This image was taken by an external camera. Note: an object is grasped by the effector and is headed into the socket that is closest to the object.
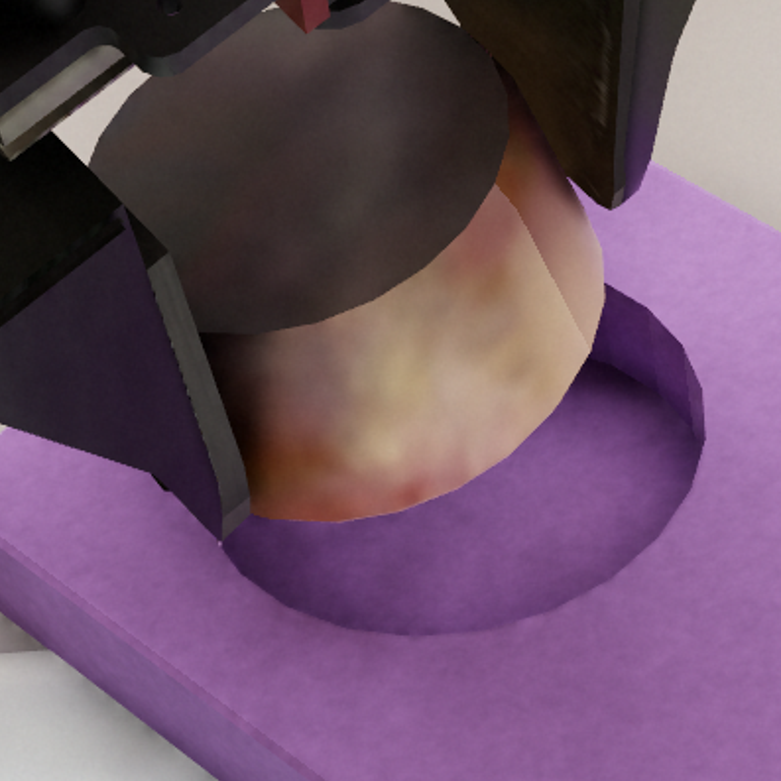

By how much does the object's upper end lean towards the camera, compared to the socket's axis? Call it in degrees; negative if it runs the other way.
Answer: 3
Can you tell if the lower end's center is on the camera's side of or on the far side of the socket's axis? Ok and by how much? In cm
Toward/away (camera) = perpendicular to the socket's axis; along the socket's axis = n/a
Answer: 0.85 cm to the far side
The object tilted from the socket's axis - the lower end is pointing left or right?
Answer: Right
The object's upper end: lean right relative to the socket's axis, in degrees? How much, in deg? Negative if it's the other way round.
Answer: -8
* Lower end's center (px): (370, 336)
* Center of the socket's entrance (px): (449, 437)
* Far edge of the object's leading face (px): (335, 171)
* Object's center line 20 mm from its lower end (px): (318, 220)
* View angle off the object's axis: 43°
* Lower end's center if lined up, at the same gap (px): (436, 376)
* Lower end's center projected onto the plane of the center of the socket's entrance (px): (383, 396)
